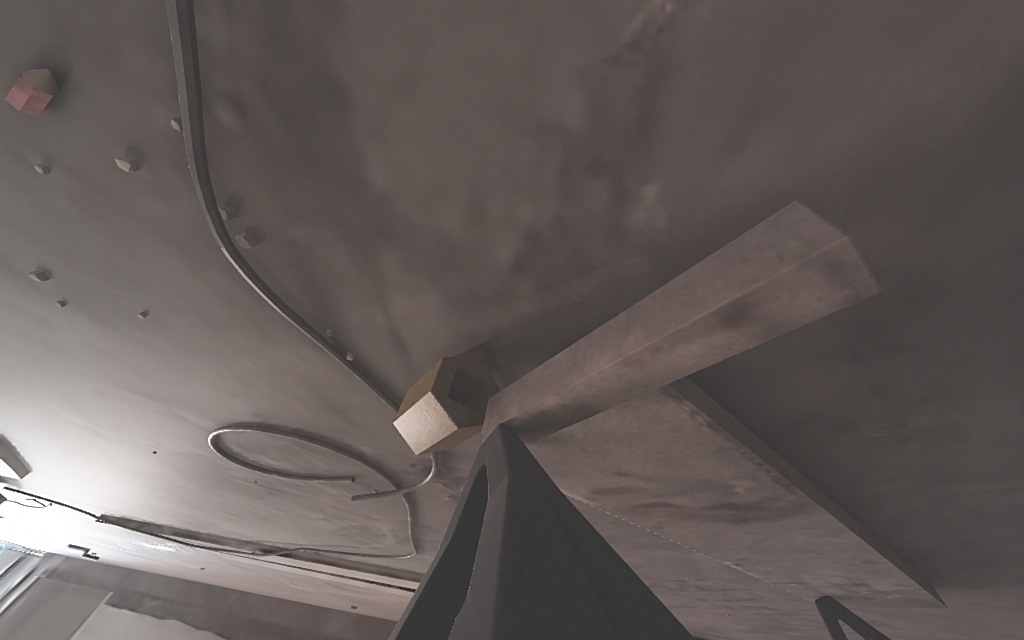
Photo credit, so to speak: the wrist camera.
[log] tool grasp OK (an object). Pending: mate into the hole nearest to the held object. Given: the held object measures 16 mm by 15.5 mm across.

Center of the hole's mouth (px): (468, 389)
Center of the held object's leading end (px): (501, 423)
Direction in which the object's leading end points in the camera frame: [-0.61, 0.52, 0.59]
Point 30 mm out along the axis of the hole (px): (511, 357)
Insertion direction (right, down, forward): [-0.62, 0.54, 0.57]
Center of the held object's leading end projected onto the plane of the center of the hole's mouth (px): (487, 431)
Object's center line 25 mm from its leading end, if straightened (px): (544, 399)
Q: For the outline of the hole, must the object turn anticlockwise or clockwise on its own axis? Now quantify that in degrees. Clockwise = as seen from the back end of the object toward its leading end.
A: 0.0 degrees
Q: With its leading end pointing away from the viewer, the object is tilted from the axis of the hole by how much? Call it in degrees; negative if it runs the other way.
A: 1.6
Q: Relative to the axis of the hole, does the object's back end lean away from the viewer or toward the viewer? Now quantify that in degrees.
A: 1.6 degrees toward
